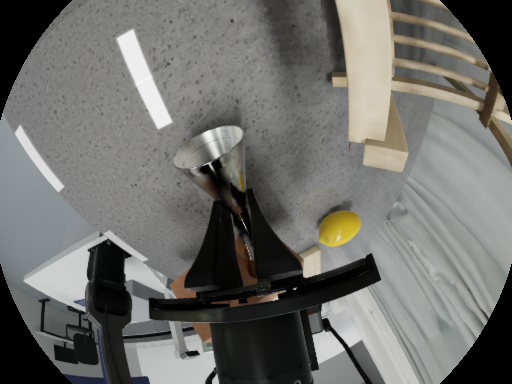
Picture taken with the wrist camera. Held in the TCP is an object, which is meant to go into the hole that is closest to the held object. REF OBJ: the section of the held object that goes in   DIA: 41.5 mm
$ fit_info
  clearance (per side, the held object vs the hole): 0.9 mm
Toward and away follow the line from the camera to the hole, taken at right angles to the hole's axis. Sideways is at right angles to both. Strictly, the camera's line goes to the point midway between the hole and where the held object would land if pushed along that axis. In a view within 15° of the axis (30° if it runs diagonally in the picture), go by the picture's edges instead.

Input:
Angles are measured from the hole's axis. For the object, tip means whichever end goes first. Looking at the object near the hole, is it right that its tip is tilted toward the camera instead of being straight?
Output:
Yes
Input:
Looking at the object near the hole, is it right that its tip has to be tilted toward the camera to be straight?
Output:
No
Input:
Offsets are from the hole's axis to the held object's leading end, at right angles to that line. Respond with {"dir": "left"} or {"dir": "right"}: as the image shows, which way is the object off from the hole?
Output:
{"dir": "right"}
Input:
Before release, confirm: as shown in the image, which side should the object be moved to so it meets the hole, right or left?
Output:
Left
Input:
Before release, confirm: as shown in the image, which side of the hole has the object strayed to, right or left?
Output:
Right
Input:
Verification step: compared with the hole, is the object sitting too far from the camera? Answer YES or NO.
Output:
YES
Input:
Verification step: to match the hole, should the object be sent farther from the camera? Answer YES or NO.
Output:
NO
